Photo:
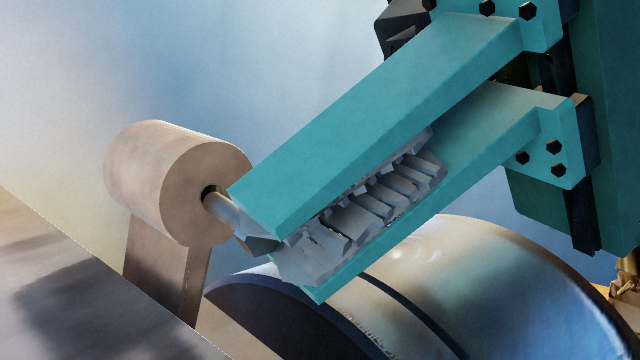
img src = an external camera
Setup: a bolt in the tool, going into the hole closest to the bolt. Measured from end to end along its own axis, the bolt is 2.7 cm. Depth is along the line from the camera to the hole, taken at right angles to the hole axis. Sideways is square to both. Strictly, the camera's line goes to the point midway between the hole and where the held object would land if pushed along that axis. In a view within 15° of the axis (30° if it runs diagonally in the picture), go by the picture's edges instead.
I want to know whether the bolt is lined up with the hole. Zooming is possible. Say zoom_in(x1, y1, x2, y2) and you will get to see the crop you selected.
zoom_in(150, 140, 270, 260)
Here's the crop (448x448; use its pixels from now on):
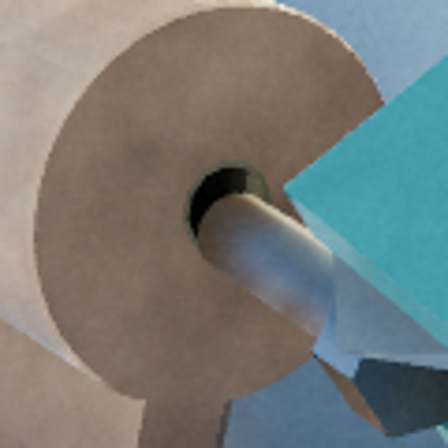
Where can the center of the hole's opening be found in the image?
(227, 208)
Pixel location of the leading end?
(234, 232)
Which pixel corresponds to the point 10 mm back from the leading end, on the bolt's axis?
(300, 274)
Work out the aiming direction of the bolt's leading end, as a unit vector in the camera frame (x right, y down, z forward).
[-0.60, -0.27, 0.75]
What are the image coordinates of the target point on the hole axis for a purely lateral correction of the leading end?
(267, 227)
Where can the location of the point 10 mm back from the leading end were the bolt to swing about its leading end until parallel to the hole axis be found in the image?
(308, 268)
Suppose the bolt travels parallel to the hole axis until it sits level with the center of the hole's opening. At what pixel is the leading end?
(194, 212)
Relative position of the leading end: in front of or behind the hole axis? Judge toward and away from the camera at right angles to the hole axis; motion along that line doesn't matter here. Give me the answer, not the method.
In front
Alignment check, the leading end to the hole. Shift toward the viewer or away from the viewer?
Away
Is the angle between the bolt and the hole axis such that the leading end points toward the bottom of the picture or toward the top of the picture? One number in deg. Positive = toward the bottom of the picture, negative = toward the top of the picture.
-4
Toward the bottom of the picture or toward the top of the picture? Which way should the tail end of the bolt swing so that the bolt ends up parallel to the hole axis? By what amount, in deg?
4° up
